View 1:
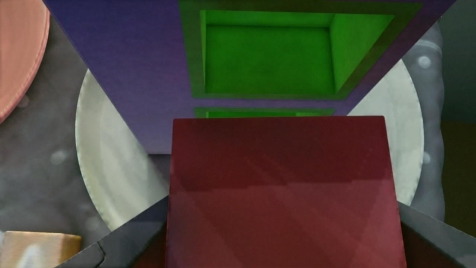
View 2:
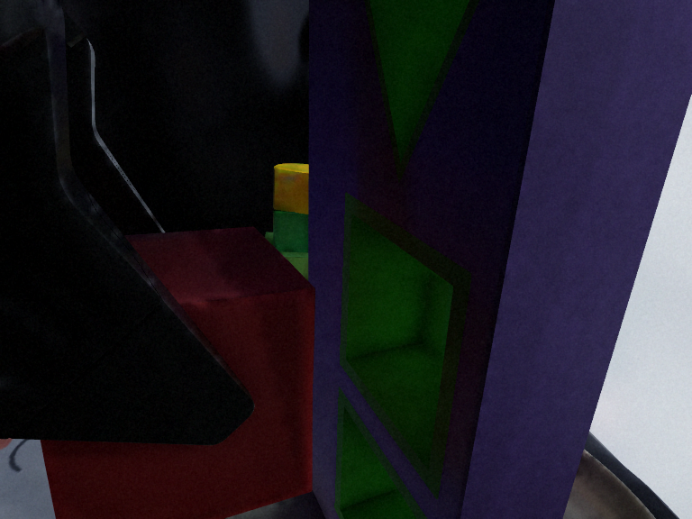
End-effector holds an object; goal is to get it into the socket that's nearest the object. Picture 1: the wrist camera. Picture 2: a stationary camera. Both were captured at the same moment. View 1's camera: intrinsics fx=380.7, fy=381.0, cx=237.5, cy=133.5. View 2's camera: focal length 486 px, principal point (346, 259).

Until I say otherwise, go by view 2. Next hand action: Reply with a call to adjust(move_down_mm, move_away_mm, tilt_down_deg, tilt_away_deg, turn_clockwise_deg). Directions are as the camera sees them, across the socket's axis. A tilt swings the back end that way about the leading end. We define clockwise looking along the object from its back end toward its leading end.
adjust(2.5, -3.6, 2, 1, 5)
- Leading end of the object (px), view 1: (271, 148)
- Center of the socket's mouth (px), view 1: (282, 61)
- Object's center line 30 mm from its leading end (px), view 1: (275, 254)
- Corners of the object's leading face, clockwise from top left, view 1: (172, 117), (385, 114), (337, 168), (198, 169)
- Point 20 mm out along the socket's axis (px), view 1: (285, 120)
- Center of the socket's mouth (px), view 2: (387, 331)
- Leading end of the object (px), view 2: (281, 344)
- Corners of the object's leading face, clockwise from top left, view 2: (254, 225), (316, 287), (313, 492), (259, 380)
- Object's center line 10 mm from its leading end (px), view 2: (242, 351)
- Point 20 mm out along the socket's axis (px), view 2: (318, 346)
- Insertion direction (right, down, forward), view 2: [0.91, -0.14, 0.39]
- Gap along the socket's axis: 28.6 mm
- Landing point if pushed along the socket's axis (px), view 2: (379, 323)
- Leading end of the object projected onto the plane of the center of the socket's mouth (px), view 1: (268, 61)
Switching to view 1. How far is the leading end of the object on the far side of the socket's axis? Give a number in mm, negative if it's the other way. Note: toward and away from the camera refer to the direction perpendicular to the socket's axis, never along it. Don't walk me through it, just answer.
-0.7
